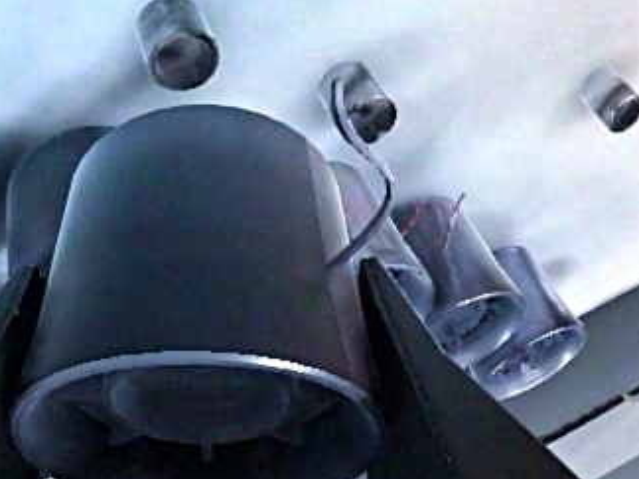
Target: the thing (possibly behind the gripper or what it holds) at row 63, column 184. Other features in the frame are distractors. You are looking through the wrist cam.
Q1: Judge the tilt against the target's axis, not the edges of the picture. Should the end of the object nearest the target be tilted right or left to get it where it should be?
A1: left
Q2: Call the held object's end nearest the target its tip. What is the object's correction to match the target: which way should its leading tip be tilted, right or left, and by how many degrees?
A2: Left, 13 degrees
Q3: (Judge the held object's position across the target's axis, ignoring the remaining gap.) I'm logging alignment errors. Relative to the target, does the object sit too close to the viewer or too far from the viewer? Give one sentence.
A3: It sits too far from the viewer.
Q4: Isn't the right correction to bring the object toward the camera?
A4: Yes
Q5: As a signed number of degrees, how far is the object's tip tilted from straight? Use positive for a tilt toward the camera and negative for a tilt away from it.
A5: -4°
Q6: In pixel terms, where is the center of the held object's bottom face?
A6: (204, 211)
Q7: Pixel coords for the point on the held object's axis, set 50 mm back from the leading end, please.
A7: (198, 454)
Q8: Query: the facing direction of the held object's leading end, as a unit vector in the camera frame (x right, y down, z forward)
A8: [0.01, -0.74, 0.67]
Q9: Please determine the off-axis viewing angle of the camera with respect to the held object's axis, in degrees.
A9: 46°
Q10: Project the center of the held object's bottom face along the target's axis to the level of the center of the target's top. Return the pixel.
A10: (163, 83)
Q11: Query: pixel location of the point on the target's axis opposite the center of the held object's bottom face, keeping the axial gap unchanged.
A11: (231, 189)
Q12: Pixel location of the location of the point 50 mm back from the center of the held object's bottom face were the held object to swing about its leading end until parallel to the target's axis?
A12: (279, 446)
